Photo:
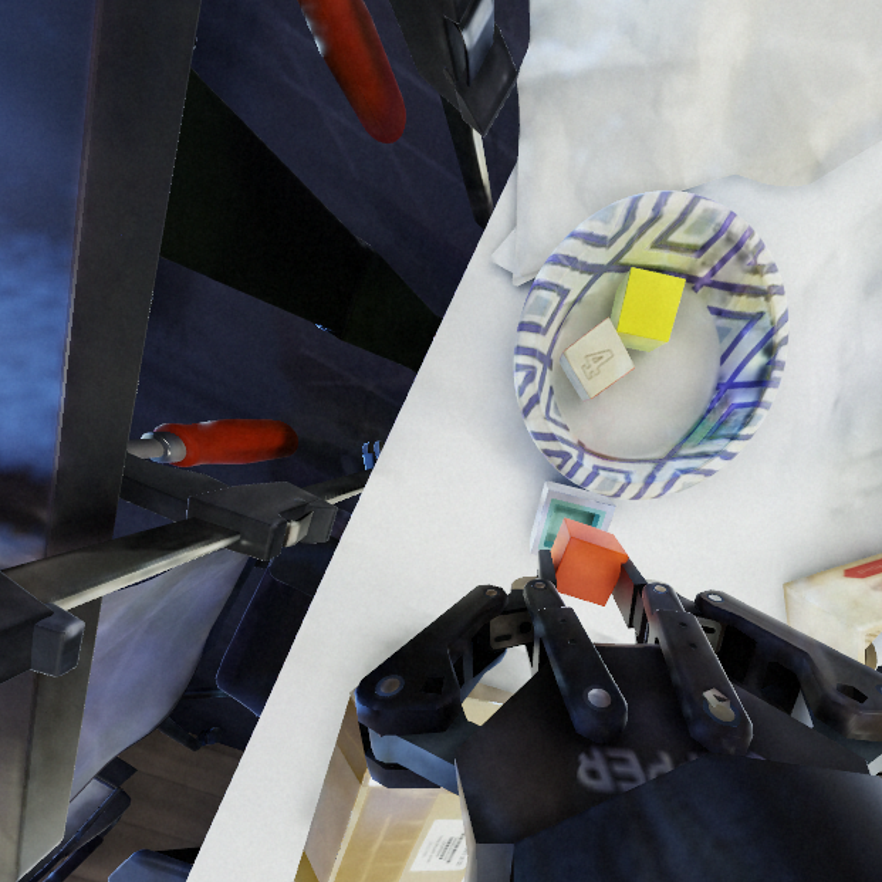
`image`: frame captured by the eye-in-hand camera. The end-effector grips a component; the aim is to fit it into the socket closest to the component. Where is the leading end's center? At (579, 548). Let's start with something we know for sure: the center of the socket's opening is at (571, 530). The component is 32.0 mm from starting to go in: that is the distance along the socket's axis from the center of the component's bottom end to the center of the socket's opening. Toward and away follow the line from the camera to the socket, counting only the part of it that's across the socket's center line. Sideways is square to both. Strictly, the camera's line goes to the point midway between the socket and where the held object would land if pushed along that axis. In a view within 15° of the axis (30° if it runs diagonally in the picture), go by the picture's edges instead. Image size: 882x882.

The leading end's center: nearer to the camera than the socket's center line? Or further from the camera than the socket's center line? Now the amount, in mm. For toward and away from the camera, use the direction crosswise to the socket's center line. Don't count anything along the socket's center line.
0 mm

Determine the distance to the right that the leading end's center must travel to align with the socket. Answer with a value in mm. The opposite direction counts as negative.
-1

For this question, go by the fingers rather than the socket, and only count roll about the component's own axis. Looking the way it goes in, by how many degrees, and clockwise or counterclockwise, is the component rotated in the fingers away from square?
It's rotated 17° clockwise away from square.

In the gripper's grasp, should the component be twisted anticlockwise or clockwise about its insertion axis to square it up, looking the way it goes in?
Anticlockwise

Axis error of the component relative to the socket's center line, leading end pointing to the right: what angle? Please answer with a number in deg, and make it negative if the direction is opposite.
0

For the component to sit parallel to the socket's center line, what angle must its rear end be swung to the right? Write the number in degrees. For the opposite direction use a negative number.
0

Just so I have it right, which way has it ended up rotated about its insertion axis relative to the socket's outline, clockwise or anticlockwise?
Clockwise

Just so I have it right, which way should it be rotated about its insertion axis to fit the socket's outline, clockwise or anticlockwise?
Anticlockwise

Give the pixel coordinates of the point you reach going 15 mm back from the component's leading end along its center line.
(583, 559)

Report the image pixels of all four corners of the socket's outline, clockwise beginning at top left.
(555, 503), (600, 514), (586, 556), (543, 546)

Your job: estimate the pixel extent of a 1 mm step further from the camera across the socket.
1.4

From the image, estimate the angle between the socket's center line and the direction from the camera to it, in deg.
20

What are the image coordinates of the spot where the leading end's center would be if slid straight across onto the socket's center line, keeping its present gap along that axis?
(578, 549)

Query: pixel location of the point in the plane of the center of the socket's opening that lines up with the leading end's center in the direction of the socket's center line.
(572, 530)
